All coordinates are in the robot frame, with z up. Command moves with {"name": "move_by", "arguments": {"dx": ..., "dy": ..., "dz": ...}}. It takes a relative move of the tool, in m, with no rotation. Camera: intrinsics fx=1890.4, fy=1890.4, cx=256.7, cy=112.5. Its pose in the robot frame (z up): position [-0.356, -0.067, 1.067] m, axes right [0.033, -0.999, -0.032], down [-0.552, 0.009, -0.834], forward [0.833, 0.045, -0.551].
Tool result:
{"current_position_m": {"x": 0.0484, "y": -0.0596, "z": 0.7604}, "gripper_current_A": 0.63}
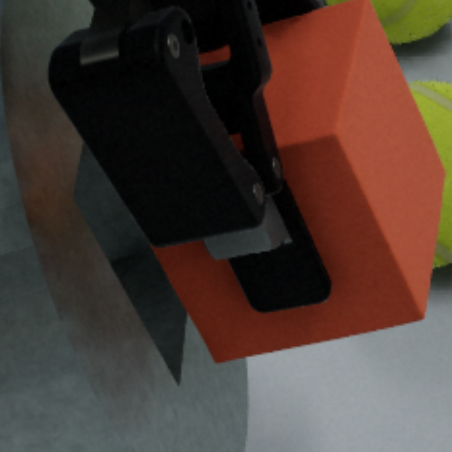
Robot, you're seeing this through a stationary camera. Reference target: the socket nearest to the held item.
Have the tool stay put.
{"name": "move_by", "arguments": {"dx": 0.0000, "dy": 0.0000, "dz": 0.0000}}
